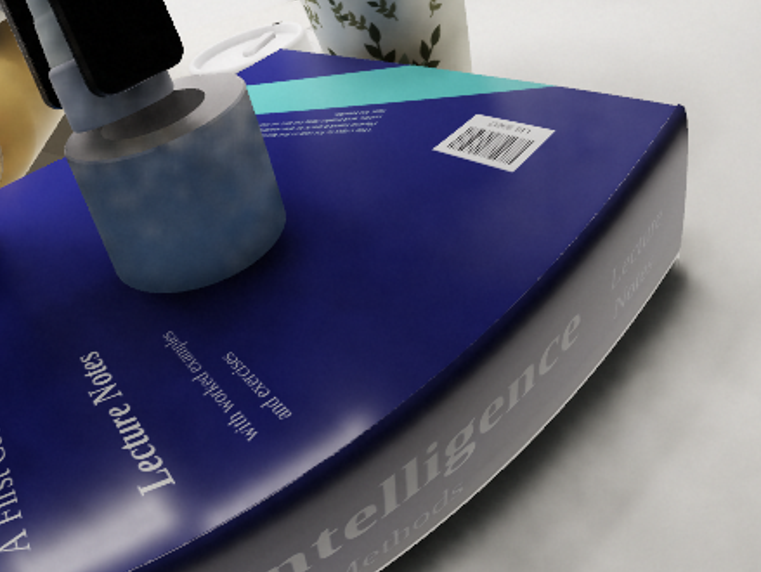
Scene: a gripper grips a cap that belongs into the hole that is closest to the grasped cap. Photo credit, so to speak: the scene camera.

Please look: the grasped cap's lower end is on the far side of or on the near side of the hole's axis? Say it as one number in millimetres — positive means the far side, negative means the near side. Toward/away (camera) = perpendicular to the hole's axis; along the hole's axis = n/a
-4.3

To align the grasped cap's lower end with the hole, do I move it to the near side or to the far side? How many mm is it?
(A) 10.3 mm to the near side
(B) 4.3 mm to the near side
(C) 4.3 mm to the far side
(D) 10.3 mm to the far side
C

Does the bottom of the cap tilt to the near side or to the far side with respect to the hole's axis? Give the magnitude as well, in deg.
Near side, 10 degrees

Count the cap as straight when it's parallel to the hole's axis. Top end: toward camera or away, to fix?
toward

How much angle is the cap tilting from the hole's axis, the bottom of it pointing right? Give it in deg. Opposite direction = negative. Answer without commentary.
2
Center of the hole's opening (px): (152, 112)
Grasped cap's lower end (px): (124, 110)
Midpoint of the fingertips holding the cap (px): (112, 88)
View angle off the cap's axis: 84 degrees
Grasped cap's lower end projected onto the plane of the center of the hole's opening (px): (131, 127)
